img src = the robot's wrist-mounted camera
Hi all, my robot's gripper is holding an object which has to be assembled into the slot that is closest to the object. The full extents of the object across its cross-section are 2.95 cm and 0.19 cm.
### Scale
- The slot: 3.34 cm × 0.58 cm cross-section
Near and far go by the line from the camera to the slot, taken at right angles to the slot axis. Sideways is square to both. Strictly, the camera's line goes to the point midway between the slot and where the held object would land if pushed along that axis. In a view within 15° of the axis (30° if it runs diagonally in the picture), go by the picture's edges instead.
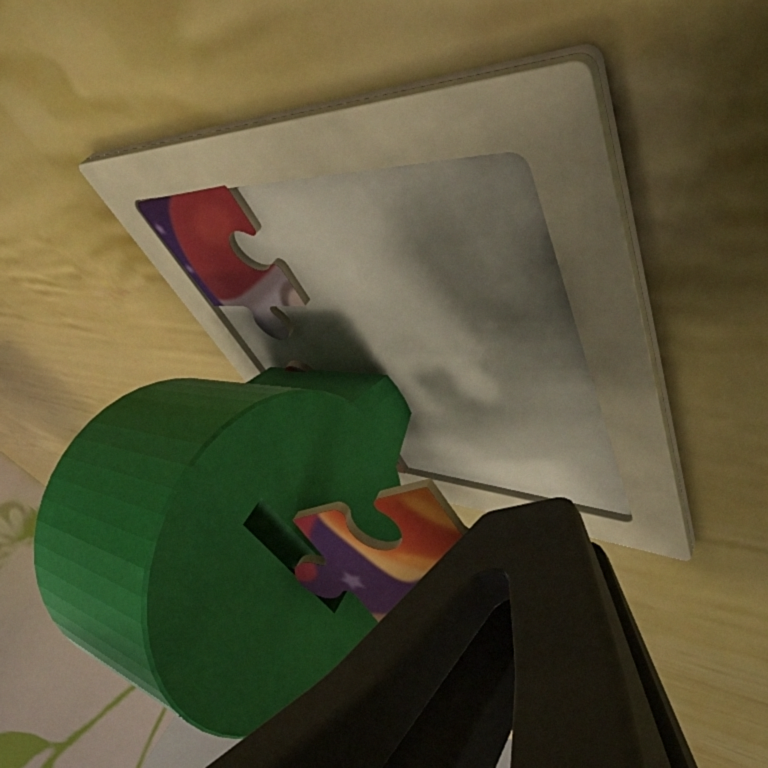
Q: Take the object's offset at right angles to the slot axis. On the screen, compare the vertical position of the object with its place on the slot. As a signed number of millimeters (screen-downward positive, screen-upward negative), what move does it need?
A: -3 mm

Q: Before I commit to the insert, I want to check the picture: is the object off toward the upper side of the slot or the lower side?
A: It's off toward the lower side in the picture.

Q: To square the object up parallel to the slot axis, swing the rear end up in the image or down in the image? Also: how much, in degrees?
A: Down, 19.3°

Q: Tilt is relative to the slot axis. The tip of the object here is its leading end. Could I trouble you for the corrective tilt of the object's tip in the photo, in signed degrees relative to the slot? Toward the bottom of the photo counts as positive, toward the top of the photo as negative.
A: -19.3°

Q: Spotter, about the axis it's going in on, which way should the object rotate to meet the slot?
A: Counterclockwise
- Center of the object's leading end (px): [302, 579]
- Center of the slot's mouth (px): [300, 559]
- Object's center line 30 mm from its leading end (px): [428, 558]
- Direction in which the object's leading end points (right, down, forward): [-0.76, 0.29, 0.58]
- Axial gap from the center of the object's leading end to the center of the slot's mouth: 1 mm
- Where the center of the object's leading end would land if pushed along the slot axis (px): [297, 577]
